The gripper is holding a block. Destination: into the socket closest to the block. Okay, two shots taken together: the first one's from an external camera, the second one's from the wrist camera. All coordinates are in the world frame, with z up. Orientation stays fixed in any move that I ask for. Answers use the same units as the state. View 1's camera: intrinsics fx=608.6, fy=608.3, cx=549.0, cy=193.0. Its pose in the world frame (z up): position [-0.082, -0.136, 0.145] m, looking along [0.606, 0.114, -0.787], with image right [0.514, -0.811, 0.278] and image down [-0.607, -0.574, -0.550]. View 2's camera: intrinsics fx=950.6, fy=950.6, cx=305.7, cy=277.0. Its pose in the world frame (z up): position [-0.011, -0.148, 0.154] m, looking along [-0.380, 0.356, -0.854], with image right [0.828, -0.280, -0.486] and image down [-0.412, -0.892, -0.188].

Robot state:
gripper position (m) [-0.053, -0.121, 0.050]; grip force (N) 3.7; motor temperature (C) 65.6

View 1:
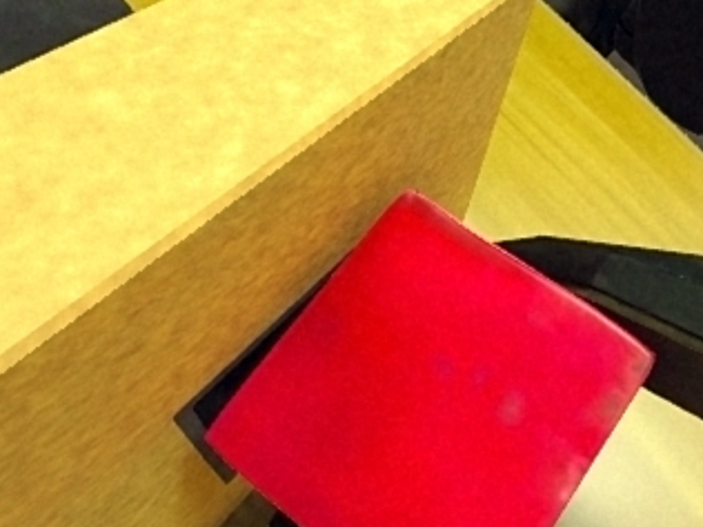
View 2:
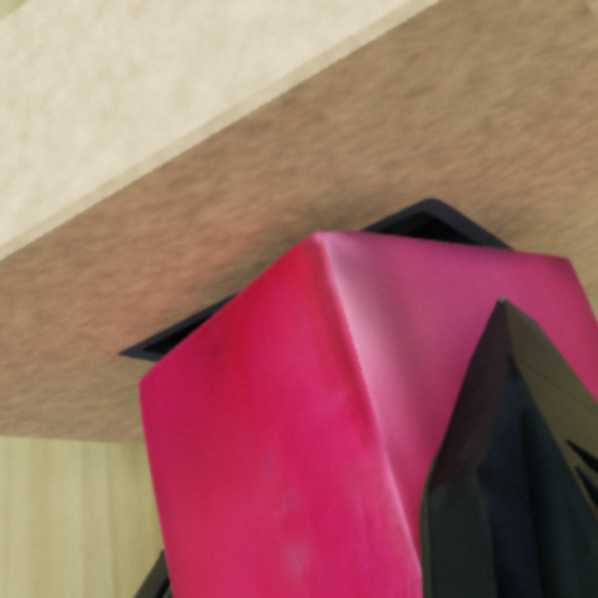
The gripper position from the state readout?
[-0.053, -0.121, 0.050]

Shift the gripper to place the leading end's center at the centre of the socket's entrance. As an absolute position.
[-0.056, -0.117, 0.041]

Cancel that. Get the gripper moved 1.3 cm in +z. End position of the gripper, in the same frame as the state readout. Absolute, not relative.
[-0.053, -0.121, 0.063]
